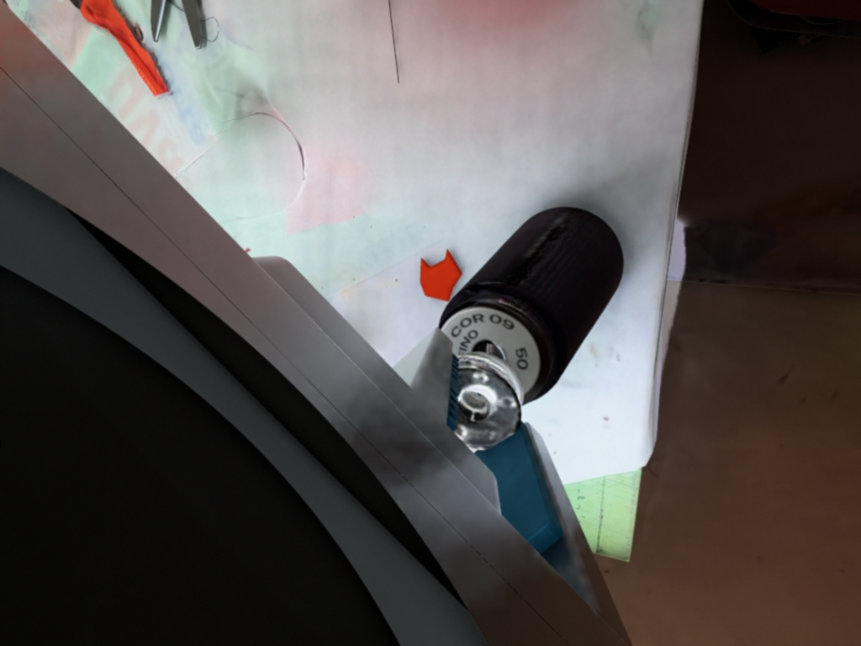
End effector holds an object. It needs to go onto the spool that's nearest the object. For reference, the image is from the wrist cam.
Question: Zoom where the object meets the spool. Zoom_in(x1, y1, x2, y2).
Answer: zoom_in(350, 250, 590, 490)
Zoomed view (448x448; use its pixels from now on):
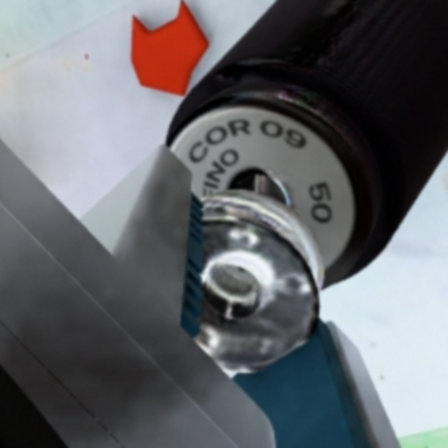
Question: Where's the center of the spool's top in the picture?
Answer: [259, 200]
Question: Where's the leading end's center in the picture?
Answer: [244, 259]
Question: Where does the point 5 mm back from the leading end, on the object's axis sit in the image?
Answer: [237, 278]
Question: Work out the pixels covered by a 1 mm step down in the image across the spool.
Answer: 6.4
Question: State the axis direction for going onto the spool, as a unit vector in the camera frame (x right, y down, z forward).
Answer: [0.41, -0.32, 0.85]
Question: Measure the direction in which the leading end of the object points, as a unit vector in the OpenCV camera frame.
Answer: [0.28, -0.38, 0.88]
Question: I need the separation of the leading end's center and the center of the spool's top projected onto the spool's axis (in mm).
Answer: 11 mm
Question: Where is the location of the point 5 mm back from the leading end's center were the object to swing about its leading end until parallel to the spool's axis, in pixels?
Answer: [232, 276]
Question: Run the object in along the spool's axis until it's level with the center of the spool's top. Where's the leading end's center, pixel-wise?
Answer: [270, 224]
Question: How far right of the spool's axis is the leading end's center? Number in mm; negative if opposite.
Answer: 2
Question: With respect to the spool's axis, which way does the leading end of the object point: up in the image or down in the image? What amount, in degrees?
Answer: Up, 2°
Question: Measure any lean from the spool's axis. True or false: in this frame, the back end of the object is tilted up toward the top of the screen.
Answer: False
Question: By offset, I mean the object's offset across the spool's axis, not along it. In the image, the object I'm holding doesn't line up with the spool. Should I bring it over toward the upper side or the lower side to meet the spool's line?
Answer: upper
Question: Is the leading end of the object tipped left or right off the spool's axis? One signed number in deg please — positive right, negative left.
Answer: -8
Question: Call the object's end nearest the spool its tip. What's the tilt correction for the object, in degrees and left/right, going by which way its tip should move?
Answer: 8° right
